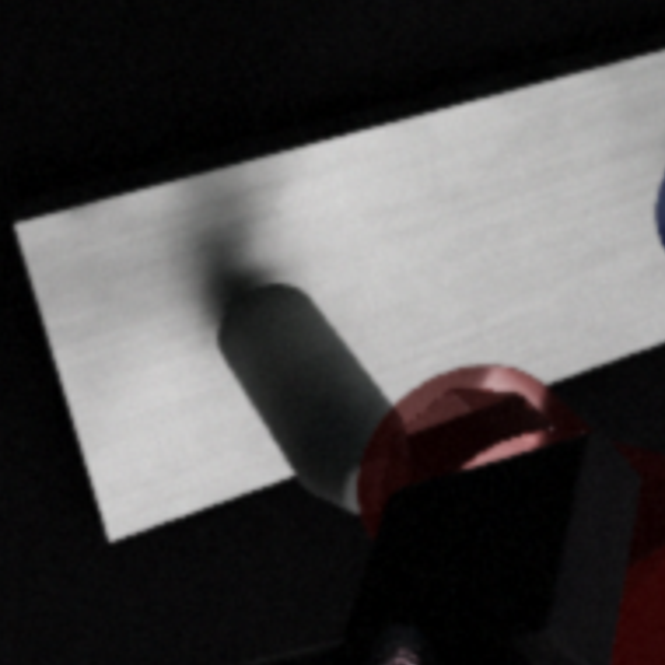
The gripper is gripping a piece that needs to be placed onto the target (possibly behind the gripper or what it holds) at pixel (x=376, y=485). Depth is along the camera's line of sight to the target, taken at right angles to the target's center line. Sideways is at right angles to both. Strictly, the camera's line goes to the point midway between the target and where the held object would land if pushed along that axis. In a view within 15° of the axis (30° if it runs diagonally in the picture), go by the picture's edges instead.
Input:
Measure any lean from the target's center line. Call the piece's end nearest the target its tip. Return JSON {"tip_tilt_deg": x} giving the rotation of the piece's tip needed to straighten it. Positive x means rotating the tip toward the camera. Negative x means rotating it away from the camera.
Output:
{"tip_tilt_deg": 9}
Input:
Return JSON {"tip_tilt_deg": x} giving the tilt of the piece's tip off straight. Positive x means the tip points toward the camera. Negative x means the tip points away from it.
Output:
{"tip_tilt_deg": -9}
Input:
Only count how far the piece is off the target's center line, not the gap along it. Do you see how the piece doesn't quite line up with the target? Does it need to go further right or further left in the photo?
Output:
It needs to go further left.
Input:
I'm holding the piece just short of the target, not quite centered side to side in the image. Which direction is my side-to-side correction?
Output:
Leftward.
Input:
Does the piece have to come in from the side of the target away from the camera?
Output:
Yes
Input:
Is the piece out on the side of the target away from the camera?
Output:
Yes
